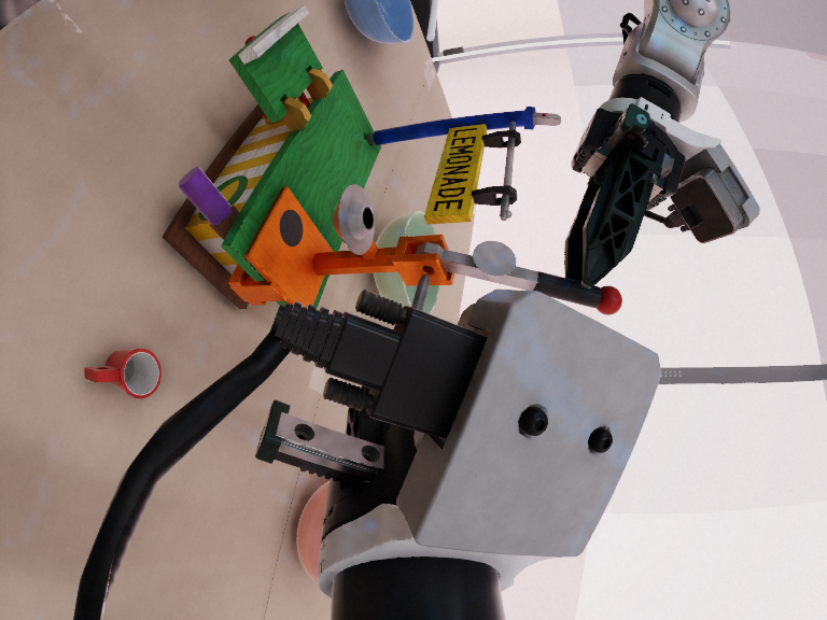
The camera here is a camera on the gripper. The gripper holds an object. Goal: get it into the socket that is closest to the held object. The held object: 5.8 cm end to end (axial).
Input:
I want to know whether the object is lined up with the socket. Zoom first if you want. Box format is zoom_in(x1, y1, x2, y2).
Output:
zoom_in(380, 220, 490, 330)
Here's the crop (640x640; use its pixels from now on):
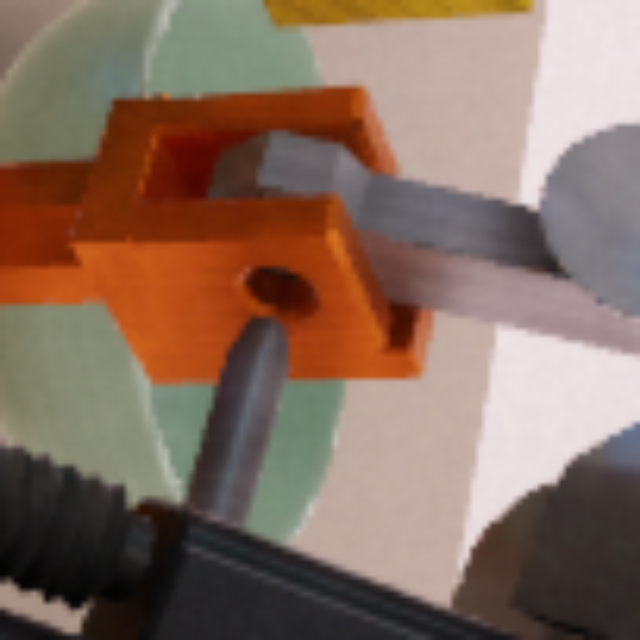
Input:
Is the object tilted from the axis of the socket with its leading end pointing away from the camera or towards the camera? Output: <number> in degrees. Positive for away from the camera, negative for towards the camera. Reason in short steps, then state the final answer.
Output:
If it were straight, the object would be seen about 56° from end-on
It's seen about 62° from end-on
Its back end leans 62 - 56 = 6° away from the camera, so its leading end points towards the camera
Answer: -6
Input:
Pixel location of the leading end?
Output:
(267, 325)
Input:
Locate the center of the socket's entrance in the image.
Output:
(278, 293)
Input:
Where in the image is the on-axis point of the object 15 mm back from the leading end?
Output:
(228, 466)
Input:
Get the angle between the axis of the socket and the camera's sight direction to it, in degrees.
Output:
55°
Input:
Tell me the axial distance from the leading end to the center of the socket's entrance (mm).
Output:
3.7 mm
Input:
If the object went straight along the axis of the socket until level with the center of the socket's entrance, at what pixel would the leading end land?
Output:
(275, 293)
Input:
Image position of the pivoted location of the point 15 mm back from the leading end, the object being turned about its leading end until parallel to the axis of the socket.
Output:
(233, 459)
